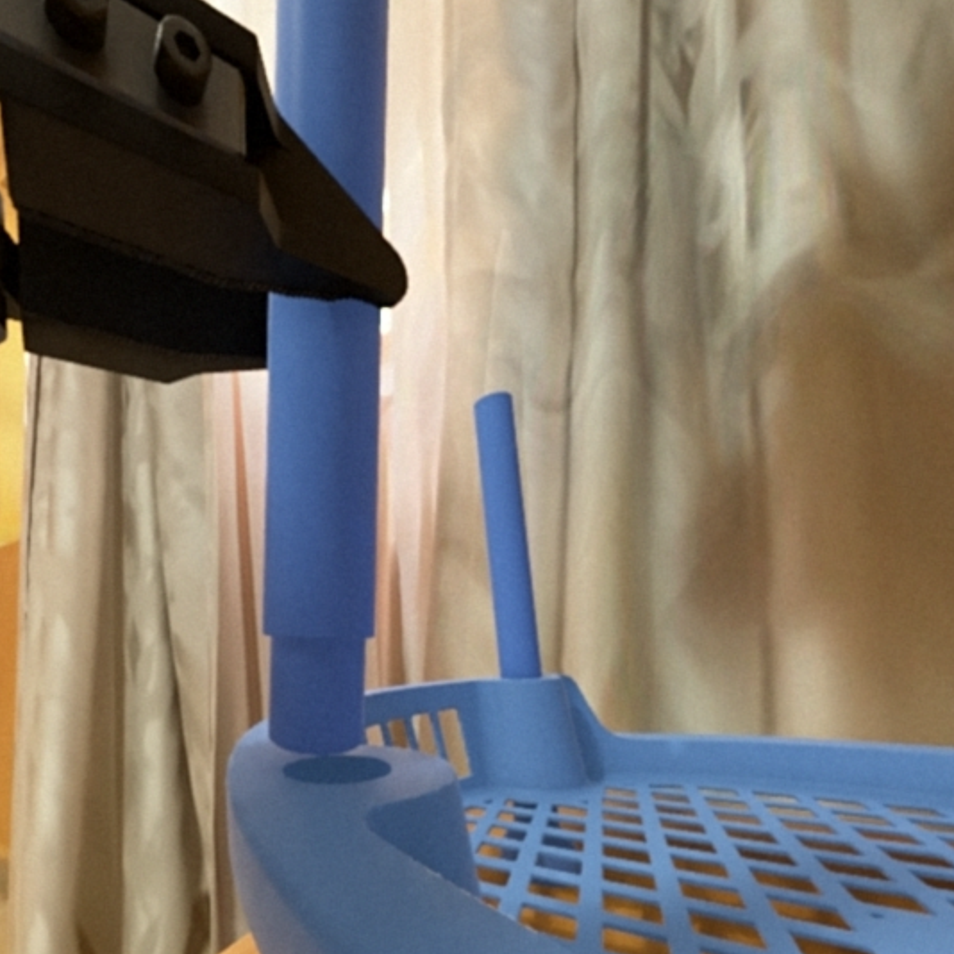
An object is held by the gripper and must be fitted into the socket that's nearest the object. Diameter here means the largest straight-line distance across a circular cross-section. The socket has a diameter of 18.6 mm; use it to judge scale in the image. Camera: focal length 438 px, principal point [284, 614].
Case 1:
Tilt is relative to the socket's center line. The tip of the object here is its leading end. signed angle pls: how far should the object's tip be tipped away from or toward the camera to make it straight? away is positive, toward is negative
-5°

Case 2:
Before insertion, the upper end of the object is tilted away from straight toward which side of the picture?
Right

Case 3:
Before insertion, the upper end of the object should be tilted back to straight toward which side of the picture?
Left

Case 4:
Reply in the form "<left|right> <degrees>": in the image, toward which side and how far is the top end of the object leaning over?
right 5

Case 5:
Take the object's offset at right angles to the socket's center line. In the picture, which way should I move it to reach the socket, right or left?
right

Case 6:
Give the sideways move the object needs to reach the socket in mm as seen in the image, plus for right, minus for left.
+3.5 mm

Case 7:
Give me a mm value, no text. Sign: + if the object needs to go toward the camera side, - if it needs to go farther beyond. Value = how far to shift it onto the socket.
6.4

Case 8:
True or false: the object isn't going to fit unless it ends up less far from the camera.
True

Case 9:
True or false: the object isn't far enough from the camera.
False
